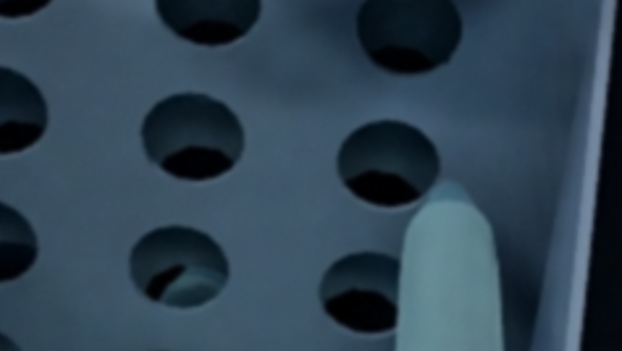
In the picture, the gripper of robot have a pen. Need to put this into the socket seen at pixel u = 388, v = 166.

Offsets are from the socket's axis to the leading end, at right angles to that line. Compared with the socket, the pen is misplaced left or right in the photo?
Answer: Right
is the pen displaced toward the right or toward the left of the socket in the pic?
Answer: toward the right
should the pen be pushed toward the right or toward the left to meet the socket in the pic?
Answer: toward the left
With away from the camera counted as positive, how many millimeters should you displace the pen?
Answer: -1.6 mm
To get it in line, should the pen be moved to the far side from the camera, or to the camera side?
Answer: To the camera side, 1.6 mm.
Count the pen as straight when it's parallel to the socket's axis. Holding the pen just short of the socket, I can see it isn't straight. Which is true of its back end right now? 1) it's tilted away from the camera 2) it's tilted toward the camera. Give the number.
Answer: 2
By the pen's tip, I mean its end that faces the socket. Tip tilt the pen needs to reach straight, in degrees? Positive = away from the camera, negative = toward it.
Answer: -5°
